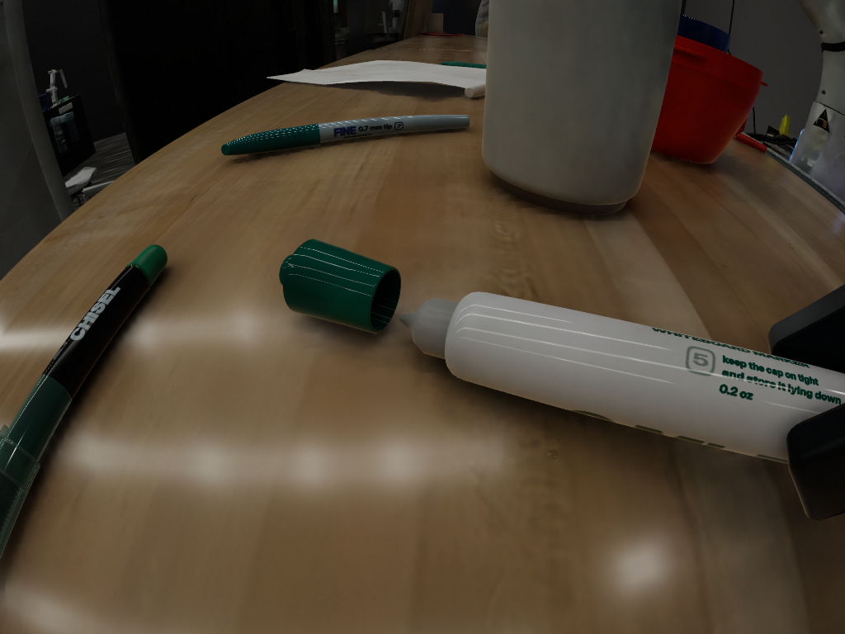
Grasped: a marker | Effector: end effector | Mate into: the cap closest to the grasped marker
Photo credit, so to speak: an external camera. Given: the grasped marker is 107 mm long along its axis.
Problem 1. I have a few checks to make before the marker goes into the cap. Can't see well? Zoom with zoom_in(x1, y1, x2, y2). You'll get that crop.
zoom_in(320, 160, 630, 470)
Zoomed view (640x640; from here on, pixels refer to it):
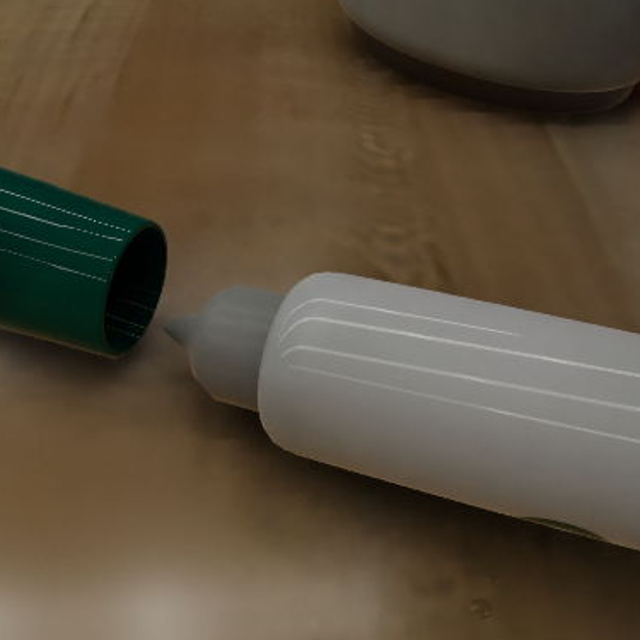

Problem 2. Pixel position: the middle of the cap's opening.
[136, 290]

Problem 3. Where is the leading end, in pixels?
[166, 326]

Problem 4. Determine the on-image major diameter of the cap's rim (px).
130

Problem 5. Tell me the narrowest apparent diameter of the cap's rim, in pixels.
50

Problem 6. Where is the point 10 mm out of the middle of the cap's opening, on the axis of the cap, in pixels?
[223, 317]

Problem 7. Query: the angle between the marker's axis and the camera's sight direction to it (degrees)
57.8

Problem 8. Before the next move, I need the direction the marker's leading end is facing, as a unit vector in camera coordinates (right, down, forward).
[-0.85, -0.20, 0.49]

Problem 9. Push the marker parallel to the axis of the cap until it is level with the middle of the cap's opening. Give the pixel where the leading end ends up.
[132, 315]

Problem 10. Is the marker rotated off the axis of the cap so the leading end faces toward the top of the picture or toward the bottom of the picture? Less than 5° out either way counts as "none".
none

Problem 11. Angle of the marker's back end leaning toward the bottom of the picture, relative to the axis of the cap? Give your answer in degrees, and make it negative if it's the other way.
-3.6

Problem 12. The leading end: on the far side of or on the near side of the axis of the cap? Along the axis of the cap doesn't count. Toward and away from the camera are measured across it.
Far side

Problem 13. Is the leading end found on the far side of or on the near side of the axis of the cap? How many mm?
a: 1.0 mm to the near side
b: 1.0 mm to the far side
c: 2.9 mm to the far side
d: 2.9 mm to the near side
b

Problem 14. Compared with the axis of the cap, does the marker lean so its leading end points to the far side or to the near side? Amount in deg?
12.4° to the far side

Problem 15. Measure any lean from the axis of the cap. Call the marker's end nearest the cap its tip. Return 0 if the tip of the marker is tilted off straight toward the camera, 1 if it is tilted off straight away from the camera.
1
